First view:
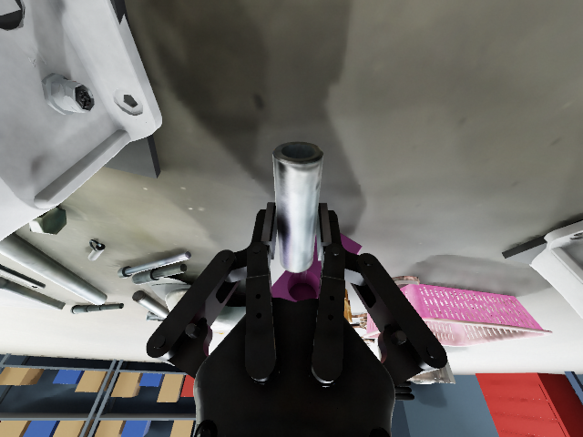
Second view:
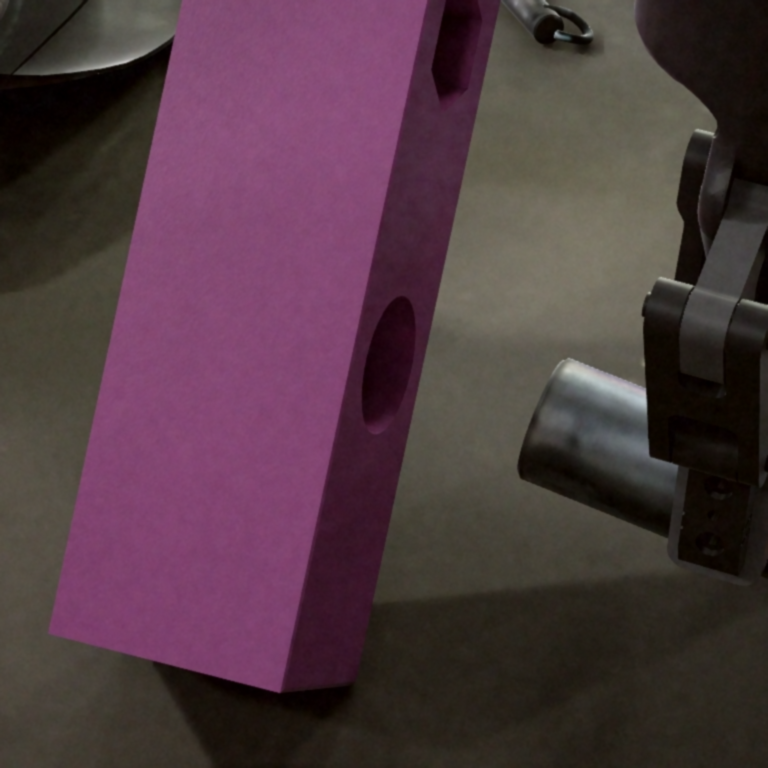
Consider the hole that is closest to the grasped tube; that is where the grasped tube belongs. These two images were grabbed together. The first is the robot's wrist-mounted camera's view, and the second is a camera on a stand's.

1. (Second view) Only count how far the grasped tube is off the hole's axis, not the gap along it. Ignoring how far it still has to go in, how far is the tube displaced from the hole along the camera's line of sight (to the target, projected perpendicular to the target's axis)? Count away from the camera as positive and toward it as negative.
+14 mm
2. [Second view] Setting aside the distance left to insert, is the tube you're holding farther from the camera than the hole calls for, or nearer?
Farther
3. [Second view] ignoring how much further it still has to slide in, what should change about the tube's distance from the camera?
make it closer
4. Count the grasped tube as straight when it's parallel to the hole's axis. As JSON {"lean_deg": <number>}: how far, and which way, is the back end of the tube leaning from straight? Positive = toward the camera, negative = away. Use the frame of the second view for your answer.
{"lean_deg": -7.9}
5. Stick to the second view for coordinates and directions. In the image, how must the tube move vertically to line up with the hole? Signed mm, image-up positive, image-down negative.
+4 mm
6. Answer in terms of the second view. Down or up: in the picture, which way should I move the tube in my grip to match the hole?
up
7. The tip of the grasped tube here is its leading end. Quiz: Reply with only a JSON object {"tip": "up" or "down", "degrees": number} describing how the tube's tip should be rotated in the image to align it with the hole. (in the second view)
{"tip": "down", "degrees": 9.6}
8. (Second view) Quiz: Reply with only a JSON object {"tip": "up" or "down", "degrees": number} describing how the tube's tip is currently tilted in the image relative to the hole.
{"tip": "up", "degrees": 9.6}
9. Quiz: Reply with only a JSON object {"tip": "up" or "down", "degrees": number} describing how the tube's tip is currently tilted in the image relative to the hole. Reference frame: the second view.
{"tip": "up", "degrees": 9.6}
